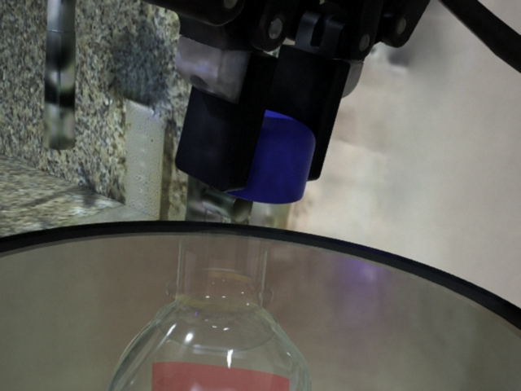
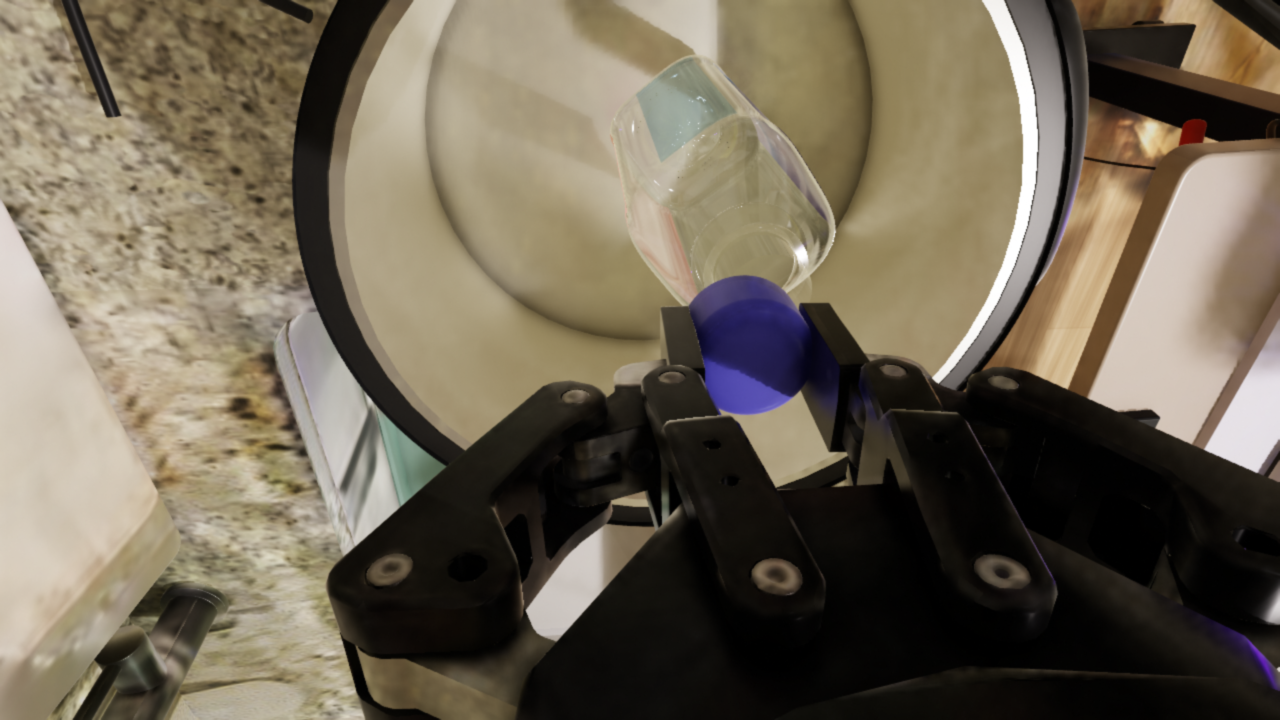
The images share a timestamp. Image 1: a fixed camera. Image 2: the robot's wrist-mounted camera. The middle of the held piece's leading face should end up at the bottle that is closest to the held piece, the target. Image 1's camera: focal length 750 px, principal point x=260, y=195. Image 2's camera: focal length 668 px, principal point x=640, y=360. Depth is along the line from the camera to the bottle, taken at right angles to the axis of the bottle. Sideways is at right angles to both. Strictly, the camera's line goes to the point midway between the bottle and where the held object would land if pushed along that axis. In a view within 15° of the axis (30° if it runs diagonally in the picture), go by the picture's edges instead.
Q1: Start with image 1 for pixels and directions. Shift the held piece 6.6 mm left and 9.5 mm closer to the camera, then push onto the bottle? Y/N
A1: No. Swing the held piece's back end 8° left and 4° farther from the camera, pivoting on its leading end. Then make that move, and slide it straight on.
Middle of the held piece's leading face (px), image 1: x=251, y=183
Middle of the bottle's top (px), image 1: x=223, y=244
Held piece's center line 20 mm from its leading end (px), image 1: x=266, y=119
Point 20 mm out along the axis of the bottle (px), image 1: x=229, y=177
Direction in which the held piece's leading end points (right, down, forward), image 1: [-0.22, 0.92, 0.32]
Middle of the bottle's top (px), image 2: x=767, y=295
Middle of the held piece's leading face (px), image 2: x=739, y=331
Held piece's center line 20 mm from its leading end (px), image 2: x=754, y=365
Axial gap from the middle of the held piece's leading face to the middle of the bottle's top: 16.3 mm
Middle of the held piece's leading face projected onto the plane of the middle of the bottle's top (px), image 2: x=727, y=301
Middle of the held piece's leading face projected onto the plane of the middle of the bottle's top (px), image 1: x=246, y=235
